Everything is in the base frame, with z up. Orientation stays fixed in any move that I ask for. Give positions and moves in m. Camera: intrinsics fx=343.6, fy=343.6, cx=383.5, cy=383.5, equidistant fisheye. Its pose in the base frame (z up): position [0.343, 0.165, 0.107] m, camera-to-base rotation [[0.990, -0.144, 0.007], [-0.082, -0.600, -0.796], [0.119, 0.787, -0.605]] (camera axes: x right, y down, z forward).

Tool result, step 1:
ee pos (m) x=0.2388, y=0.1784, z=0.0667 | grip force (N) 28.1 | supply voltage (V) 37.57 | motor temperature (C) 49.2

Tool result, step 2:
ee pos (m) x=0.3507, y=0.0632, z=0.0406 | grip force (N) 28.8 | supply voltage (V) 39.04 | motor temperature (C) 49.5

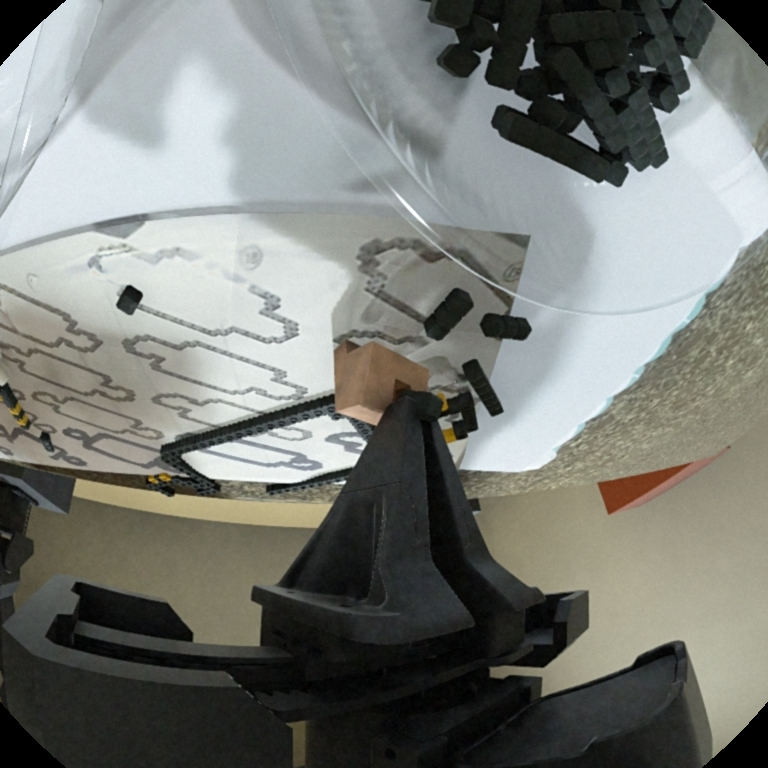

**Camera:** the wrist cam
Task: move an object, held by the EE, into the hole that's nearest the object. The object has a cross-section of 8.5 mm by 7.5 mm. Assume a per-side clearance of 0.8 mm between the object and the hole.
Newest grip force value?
28.8 N

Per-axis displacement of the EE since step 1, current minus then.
x=0.1119, y=-0.1152, z=-0.0261

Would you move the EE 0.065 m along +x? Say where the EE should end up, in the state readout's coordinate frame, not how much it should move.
x=0.4157, y=0.0632, z=0.0406

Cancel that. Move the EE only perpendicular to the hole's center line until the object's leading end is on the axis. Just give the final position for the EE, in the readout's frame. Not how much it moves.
x=0.3520, y=0.0640, z=0.0368
